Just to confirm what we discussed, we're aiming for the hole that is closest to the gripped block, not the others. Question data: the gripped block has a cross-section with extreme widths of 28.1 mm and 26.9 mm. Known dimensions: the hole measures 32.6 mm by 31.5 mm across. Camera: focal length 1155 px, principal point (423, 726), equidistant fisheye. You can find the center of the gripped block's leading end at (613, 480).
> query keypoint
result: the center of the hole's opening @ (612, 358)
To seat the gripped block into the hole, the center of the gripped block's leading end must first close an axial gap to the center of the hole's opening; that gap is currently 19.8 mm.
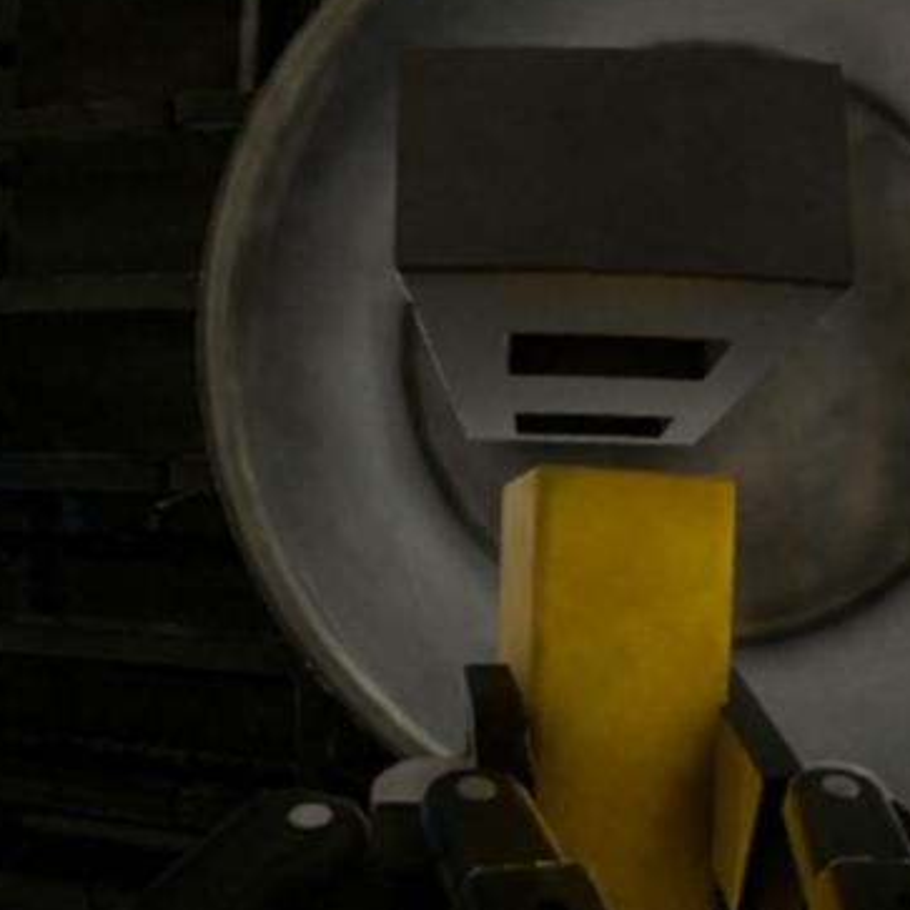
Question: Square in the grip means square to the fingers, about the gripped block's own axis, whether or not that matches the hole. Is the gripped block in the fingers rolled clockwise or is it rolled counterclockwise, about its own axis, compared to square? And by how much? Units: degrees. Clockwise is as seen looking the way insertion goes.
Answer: Clockwise, 4°
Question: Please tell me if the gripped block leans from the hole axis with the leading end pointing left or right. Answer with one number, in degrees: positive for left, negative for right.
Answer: -1
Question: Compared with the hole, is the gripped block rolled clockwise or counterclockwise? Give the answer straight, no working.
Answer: Clockwise
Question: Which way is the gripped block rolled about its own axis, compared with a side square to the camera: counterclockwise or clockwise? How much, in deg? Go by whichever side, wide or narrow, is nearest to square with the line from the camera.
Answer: Clockwise, 15°
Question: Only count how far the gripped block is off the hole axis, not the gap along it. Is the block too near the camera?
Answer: Yes
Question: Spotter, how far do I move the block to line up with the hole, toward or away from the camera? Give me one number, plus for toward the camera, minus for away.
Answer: -7.6 mm
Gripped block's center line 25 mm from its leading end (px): (607, 652)
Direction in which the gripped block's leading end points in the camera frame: [0.03, -0.99, -0.10]
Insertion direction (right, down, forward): [0.02, -0.99, -0.11]
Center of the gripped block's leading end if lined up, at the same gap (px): (611, 485)
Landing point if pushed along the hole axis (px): (613, 347)
